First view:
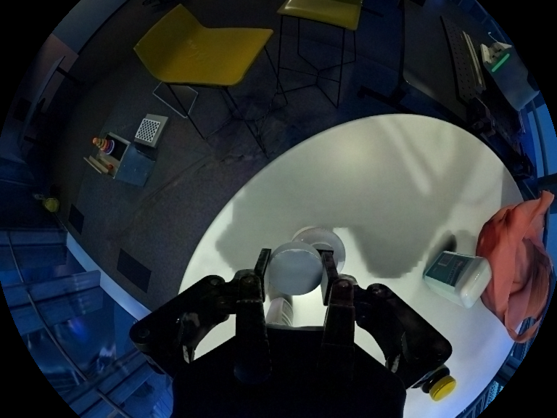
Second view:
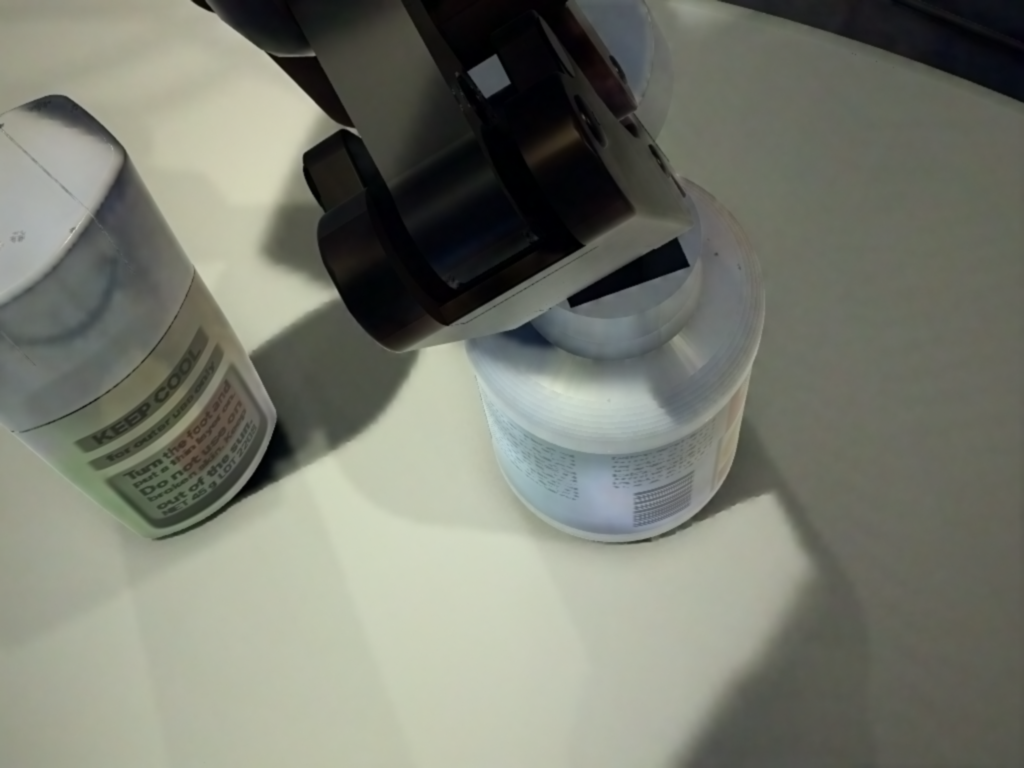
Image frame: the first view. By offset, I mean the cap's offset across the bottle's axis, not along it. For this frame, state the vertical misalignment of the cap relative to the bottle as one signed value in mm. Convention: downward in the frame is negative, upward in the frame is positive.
+0.7 mm

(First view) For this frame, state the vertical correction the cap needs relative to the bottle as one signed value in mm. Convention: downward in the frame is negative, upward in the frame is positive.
-0.7 mm

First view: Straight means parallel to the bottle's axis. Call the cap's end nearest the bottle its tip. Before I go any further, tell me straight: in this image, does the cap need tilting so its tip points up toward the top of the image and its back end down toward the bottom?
No

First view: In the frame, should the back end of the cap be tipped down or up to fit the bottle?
up

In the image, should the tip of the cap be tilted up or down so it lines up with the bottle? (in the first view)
down

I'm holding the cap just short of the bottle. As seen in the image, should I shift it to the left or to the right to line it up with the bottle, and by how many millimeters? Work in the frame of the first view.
To the right, 19.6 mm

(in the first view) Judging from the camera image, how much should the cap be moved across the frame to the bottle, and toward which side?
19.6 mm toward the right

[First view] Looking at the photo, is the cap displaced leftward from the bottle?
Yes
